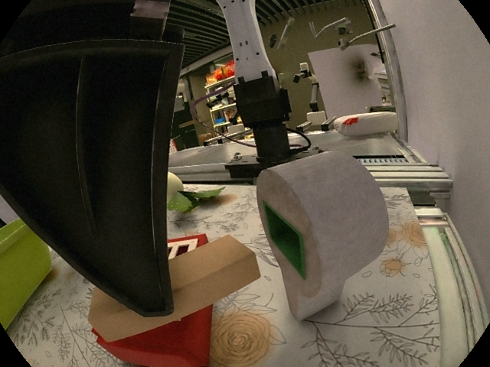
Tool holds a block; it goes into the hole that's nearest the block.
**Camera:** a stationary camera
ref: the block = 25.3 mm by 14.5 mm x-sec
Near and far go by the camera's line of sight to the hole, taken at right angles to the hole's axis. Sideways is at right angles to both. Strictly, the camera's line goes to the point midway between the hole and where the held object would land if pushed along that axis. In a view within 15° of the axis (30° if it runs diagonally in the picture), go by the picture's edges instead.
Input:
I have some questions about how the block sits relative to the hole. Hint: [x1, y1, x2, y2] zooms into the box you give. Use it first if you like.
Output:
[0, 67, 300, 367]
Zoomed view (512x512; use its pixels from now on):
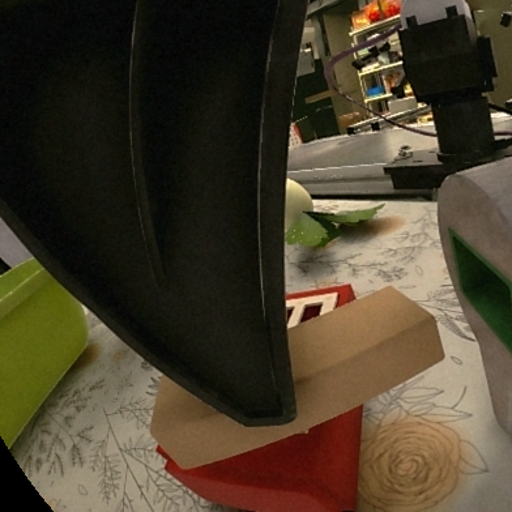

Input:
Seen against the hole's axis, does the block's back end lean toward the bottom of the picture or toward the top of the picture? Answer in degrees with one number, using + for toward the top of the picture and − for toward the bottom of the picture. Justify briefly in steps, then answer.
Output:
Leading end at (417,319)
50 mm back along its center line: (248,393)
If it were straight, that would be at (251,367)
The difference has a component of 23.5 px toward the bottom of the picture
At about 3.67 px/mm, that's 23.5 / 3.67 = 6.4 mm
Its back end leans asin(6.4 / 50) = 7° that way, so its leading end points toward the top of the picture
So: -7

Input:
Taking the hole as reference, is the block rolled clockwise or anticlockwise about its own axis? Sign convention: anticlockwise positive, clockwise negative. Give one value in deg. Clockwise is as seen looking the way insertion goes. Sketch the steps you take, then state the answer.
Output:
Across its leading end, its midline runs from (410,297) to (422,338)
Matched to the hole, that would run from (412,298) to (421,337)
So it's rolled about 5° anticlockwise
So: 5

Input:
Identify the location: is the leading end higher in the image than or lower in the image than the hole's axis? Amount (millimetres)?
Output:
1.0 mm lower

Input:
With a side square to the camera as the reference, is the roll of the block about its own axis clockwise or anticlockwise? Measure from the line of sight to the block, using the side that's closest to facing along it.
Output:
clockwise

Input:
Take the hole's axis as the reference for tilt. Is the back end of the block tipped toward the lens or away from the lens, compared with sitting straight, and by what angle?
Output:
Toward the lens, 13°

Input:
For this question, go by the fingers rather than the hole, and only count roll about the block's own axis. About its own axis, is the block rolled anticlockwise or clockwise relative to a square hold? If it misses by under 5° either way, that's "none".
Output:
none

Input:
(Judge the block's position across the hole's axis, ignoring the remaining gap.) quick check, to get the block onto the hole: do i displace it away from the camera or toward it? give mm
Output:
toward the camera, 15.6 mm

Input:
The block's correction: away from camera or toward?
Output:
Toward the camera.
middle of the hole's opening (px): (481,289)
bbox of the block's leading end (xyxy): [390, 283, 447, 359]
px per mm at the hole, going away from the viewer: 1.2
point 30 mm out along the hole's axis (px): (362,333)
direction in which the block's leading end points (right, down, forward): [0.84, -0.31, 0.45]
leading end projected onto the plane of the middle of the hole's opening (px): (468,299)
